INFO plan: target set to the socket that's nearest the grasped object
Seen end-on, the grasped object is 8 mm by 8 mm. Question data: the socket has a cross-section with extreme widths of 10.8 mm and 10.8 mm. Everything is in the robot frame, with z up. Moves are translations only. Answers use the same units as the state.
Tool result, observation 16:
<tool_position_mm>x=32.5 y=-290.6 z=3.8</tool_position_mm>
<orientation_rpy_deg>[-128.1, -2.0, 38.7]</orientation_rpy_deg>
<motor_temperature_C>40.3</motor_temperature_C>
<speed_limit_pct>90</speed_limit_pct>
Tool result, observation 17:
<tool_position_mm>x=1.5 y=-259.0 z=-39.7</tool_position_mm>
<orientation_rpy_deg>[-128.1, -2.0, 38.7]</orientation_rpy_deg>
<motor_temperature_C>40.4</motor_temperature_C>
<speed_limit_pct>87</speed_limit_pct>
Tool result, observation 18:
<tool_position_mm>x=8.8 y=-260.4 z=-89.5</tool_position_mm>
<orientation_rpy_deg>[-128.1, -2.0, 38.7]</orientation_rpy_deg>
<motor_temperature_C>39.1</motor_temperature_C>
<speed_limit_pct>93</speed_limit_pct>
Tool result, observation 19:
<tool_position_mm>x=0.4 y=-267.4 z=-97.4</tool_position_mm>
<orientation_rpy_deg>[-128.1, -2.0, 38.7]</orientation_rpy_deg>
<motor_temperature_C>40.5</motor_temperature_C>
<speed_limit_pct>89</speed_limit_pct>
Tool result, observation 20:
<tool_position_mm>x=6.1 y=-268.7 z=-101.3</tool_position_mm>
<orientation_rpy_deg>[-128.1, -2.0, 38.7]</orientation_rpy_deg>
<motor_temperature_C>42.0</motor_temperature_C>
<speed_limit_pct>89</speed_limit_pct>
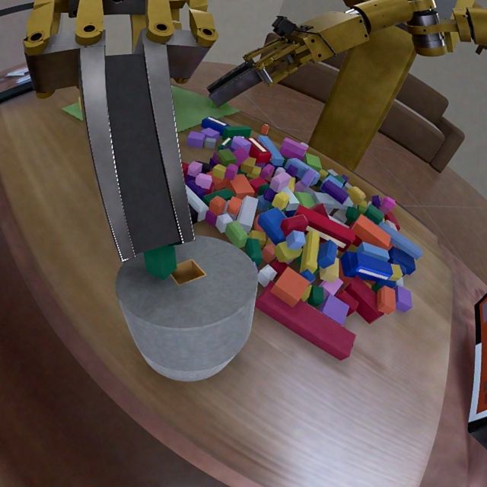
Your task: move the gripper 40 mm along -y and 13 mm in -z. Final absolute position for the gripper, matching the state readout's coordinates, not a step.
x=6.1 y=-308.7 z=-114.3
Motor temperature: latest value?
42.0 C
